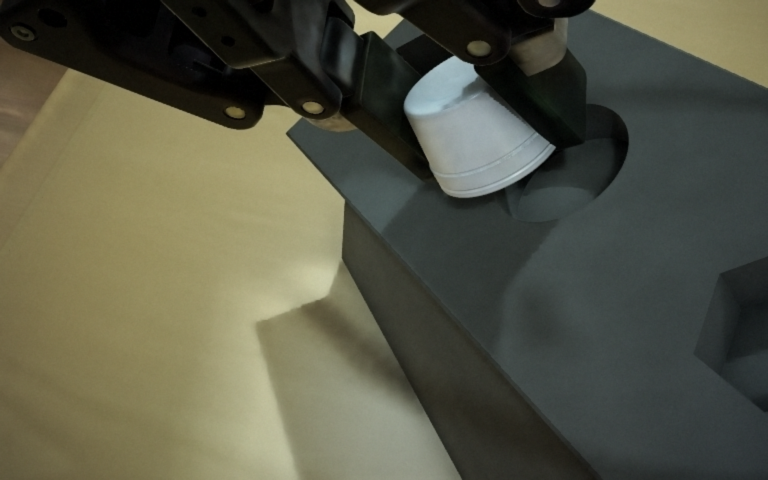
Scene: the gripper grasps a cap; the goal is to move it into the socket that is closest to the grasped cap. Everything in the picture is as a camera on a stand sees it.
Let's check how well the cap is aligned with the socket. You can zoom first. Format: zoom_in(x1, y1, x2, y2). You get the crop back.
zoom_in(390, 40, 720, 370)
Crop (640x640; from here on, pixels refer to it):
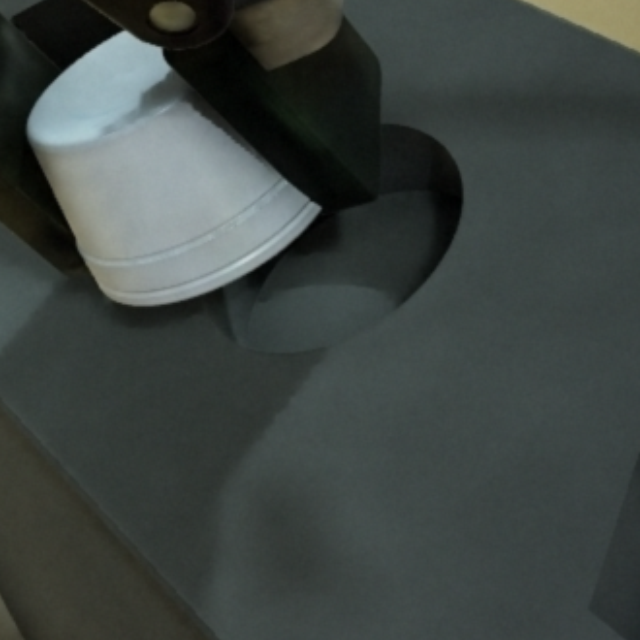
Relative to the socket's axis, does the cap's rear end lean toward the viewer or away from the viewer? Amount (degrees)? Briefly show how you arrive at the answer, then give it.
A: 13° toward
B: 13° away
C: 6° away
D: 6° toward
If it were straight, the cap would be seen about 51° from end-on
It's seen about 64° from end-on
Its rear end leans 64 - 51 = 13° away from the viewer, so its leading end points toward the viewer
Final answer: B
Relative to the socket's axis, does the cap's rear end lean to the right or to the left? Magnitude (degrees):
right, 7°
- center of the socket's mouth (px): [325, 234]
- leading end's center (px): [214, 223]
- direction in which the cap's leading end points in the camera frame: [0.49, 0.74, 0.45]
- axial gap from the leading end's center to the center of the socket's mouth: 9.9 mm
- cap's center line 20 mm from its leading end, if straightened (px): [135, 120]
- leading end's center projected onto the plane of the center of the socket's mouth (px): [250, 270]
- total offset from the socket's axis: 10.6 mm
